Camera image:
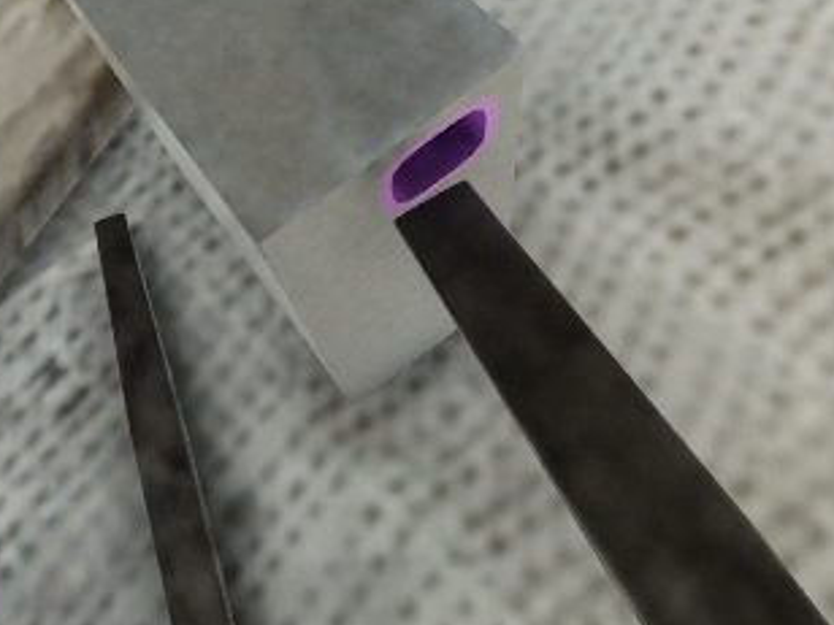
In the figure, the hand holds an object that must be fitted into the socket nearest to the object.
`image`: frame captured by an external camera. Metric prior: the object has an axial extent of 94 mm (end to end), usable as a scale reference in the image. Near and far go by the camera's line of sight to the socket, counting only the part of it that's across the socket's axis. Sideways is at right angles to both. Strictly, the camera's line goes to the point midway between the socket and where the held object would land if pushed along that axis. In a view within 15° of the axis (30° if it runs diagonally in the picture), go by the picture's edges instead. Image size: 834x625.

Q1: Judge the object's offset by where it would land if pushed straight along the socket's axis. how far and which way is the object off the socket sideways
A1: 3 mm left

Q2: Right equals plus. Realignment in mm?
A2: 3 mm

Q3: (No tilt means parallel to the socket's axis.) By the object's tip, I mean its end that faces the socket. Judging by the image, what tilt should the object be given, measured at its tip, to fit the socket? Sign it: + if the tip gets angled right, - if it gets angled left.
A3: -8°

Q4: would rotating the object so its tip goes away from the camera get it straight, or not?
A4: yes

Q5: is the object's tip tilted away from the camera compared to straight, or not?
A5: no
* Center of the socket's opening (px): x=439, y=158
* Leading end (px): x=429, y=201
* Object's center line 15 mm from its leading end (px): x=557, y=381
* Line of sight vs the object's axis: 79 degrees
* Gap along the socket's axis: 3 mm
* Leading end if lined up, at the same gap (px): x=462, y=181
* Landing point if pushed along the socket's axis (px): x=406, y=176
